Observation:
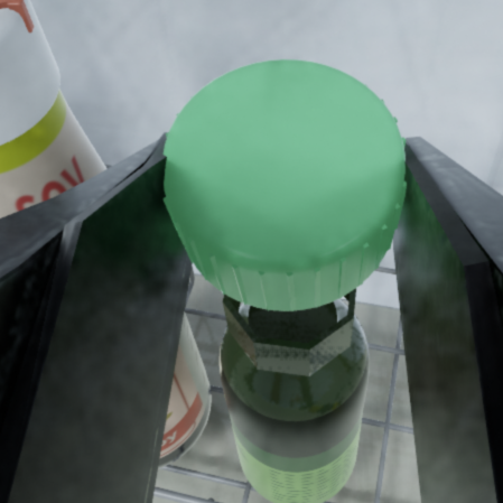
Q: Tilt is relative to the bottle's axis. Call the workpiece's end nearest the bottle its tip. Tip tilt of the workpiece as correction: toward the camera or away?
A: As correction, the tip should be tilted 9° toward the camera.
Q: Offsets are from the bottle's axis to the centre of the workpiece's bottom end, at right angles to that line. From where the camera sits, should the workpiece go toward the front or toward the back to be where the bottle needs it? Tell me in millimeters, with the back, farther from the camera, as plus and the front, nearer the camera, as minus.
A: +8.1 mm
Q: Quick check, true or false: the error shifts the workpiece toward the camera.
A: True
